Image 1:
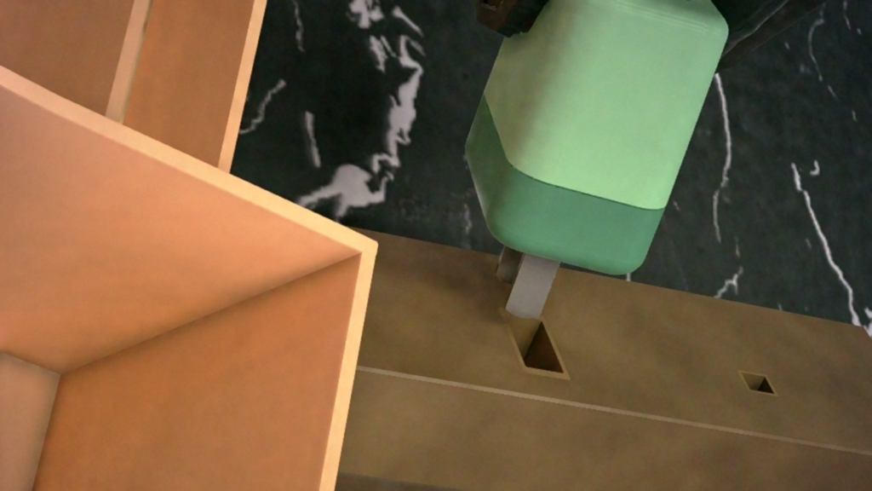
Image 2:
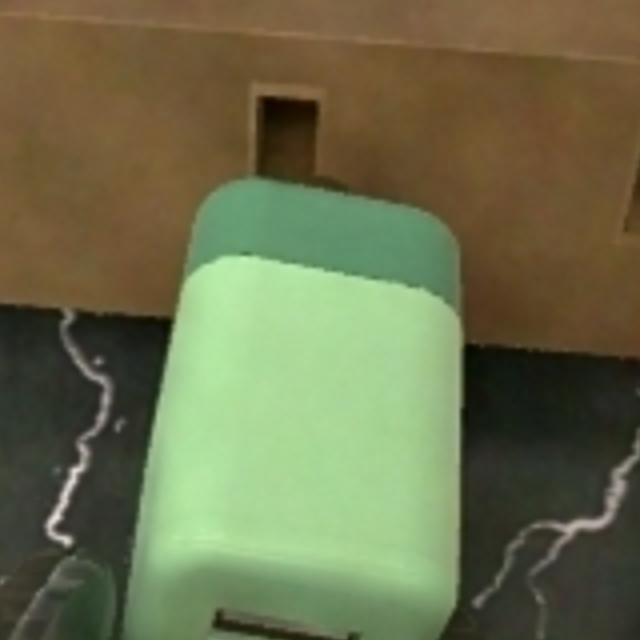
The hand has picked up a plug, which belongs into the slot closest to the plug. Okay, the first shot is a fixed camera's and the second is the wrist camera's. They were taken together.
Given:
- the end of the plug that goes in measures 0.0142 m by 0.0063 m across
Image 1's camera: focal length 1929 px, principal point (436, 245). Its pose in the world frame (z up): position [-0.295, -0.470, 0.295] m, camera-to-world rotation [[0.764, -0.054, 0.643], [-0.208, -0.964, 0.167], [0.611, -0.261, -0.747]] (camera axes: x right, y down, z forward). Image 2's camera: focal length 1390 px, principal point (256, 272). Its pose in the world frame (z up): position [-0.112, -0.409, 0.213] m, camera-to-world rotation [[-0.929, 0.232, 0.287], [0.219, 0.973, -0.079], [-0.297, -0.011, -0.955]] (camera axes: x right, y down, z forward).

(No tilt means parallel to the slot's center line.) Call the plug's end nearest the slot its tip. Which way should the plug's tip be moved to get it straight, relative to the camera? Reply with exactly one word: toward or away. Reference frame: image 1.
away
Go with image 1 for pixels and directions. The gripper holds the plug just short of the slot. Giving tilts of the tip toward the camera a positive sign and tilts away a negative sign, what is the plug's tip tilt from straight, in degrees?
+6°
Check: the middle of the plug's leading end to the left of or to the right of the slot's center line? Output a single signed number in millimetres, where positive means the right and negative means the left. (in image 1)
-6
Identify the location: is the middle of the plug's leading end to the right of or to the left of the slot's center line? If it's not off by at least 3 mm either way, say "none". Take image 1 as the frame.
Left
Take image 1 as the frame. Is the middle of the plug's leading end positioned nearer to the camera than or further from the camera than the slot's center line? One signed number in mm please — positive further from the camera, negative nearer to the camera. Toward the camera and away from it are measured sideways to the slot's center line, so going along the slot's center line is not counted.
+4
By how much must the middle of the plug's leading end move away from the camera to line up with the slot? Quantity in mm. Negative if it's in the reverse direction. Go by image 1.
-4
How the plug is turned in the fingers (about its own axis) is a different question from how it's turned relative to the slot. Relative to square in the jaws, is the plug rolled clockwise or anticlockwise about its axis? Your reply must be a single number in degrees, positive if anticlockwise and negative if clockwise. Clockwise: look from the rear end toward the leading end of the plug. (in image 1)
-9
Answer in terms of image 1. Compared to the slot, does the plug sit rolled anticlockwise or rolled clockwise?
Clockwise
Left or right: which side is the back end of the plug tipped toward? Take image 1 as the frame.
Left
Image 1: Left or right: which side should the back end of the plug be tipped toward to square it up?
Right
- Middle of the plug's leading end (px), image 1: (514, 299)
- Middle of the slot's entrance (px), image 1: (533, 343)
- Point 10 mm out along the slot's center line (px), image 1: (555, 296)
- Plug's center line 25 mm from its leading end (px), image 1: (563, 169)
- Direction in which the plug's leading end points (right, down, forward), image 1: [-0.31, 0.88, 0.37]
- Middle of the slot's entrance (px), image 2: (285, 153)
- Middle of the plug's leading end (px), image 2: (309, 219)
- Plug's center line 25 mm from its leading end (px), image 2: (295, 378)
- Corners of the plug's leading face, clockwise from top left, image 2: (295, 169), (349, 180), (323, 265), (272, 256)
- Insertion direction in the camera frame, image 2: [0.09, -0.61, 0.79]
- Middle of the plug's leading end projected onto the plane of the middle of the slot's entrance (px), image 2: (312, 200)
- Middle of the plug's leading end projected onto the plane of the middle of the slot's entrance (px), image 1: (506, 317)
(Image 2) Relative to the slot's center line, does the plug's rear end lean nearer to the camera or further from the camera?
Further
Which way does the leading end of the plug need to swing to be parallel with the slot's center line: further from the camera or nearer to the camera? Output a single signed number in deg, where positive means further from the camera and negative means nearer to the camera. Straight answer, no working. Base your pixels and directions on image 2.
+7
